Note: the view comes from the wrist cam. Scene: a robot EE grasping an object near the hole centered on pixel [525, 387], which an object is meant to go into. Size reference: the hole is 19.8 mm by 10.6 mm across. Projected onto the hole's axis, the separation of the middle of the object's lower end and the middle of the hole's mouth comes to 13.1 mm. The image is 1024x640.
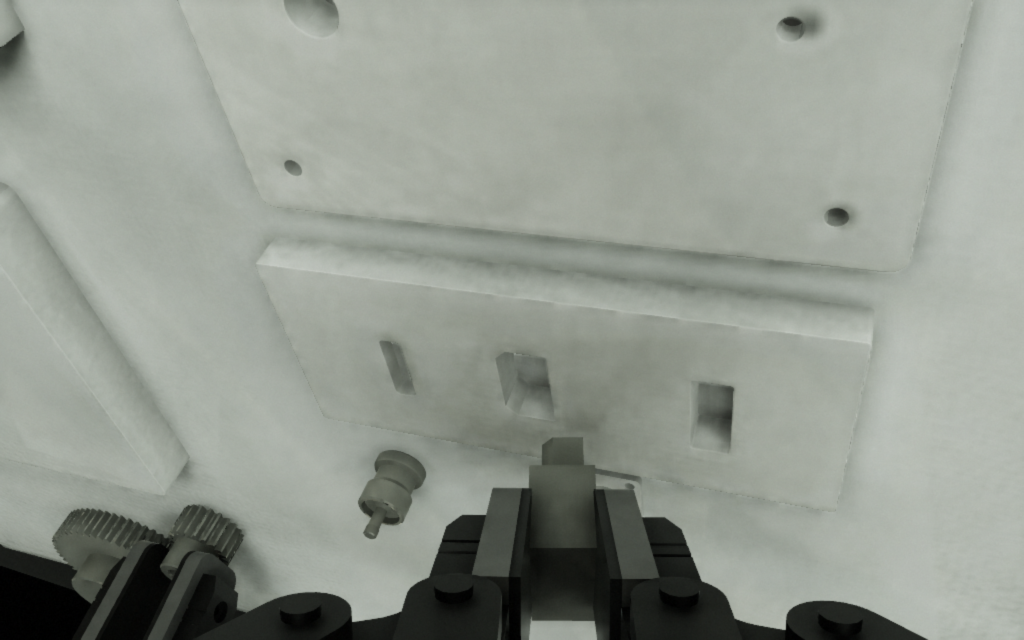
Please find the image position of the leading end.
[563, 467]
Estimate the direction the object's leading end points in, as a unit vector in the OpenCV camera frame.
[0.04, -0.63, 0.77]
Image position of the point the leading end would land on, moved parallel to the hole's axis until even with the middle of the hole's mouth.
[580, 414]
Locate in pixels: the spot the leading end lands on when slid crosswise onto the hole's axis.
[504, 438]
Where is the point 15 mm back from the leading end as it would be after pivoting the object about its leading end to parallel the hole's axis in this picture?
[541, 533]
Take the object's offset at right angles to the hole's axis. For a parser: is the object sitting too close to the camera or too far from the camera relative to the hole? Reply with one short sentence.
It is too far from the camera.
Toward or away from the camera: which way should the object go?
Toward the camera
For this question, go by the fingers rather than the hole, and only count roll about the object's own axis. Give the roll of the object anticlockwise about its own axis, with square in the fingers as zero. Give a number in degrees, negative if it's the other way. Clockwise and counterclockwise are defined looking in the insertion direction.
1
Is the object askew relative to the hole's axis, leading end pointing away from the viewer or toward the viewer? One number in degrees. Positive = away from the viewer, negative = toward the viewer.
12
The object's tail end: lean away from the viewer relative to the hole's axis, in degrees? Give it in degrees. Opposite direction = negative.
-12
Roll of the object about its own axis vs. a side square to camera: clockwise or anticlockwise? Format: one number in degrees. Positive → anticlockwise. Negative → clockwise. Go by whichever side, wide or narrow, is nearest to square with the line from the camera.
1
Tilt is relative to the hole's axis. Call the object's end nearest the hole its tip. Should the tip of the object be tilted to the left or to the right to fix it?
The tip should be tilted to the right.
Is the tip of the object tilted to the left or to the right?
The tip is tilted to the left.
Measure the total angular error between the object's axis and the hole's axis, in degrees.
18
